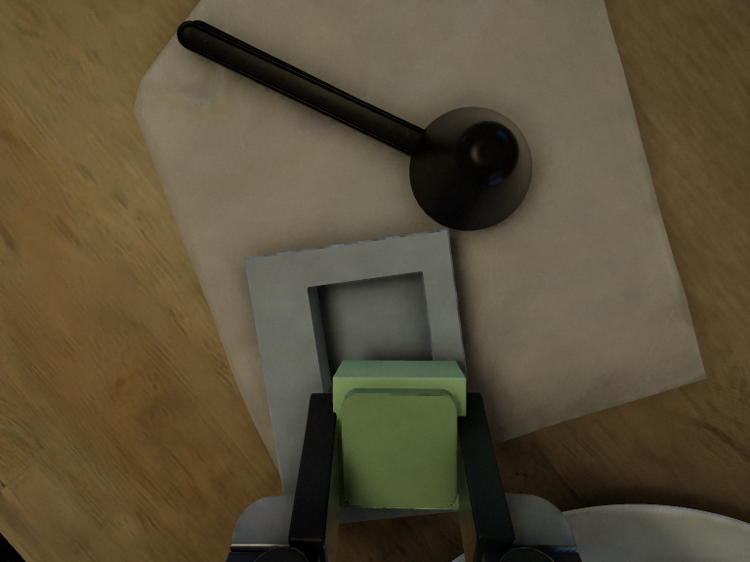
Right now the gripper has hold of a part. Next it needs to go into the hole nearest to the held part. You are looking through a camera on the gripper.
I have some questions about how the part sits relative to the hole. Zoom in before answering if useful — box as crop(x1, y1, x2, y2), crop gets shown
crop(230, 102, 690, 562)
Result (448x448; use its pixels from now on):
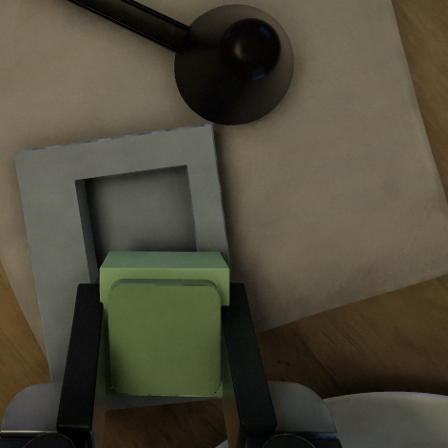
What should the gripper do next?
Tilt the part's back end 3° further from the camera, pivoting on its leading end. Roll it 8° anticlockwise, as seen from its back end. Shift the part 10 mm to the left and 21 mm nearer to the camera. Then slide it straight in.
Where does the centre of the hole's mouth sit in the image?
(138, 228)
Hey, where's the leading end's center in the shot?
(164, 306)
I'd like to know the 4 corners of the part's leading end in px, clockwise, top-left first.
(108, 251), (219, 251), (219, 362), (109, 359)
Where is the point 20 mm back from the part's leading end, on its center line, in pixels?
(164, 333)
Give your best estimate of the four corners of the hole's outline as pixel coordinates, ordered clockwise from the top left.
(74, 179), (187, 164), (202, 276), (91, 289)
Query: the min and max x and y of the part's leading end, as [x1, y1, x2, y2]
[108, 251, 219, 362]
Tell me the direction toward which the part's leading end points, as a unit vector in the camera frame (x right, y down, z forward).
[0.05, -0.03, 1.00]
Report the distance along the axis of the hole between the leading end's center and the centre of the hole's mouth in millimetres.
Can't tell exactly when looking along the axis: roughly 0 to 10 mm. A look from the side would help.
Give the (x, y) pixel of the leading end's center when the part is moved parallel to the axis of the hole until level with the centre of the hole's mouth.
(164, 300)
